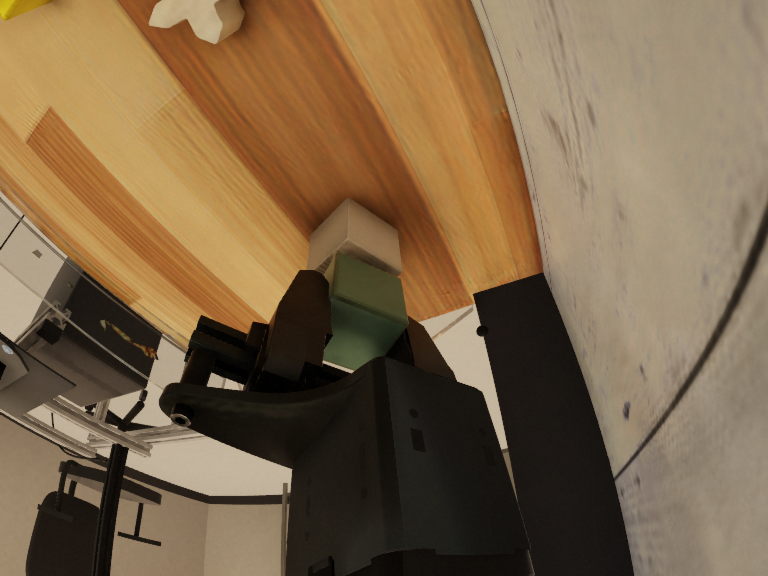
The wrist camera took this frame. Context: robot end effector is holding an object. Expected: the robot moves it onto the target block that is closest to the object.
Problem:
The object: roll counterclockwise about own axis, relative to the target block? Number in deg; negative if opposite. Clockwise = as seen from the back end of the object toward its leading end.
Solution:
13.2

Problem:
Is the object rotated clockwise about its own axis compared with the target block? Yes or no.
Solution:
no

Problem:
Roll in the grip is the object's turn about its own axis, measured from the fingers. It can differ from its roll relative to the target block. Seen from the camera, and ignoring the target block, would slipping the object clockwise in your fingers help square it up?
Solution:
Yes

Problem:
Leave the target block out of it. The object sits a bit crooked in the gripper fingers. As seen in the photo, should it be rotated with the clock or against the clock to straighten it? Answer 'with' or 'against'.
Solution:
with

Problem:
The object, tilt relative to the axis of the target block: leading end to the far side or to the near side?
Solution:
far side

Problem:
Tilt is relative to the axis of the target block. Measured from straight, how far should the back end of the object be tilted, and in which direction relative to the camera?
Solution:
13.9°, away from the camera

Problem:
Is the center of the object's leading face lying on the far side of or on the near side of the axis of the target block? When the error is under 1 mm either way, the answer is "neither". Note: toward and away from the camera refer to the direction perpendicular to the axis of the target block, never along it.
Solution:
neither

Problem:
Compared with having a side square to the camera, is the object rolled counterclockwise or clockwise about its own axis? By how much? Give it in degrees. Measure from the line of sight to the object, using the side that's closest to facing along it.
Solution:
25.7° clockwise
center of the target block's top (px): [353, 276]
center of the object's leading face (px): [353, 292]
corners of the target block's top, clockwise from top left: [304, 279], [347, 238], [403, 273], [358, 307]
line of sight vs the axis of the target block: 46.9°
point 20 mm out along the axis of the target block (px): [353, 313]
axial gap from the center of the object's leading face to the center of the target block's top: 8 mm
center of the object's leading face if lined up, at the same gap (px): [353, 291]
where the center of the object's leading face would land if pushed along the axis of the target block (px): [353, 276]
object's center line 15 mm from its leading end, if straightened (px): [353, 321]
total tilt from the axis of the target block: 13.9°
